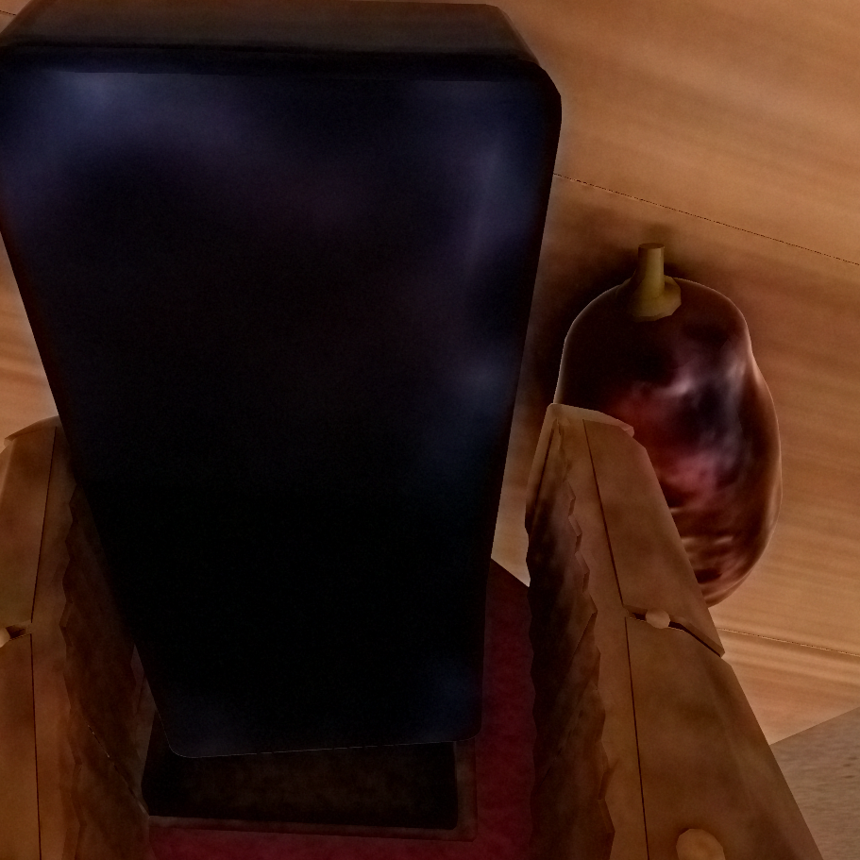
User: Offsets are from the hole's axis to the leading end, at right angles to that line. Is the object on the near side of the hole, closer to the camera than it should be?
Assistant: No

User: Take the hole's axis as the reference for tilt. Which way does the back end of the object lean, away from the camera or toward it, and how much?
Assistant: Away from the camera, 13 degrees.

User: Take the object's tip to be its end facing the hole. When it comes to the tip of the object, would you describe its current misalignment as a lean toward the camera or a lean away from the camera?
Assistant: Toward

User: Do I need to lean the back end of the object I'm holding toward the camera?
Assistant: Yes.

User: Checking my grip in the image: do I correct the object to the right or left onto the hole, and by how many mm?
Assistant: Left, 5.4 mm

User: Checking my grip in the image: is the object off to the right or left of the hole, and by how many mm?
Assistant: Right, 5.4 mm

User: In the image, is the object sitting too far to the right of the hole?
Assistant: Yes

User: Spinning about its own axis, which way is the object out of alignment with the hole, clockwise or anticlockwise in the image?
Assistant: It's out anticlockwise.
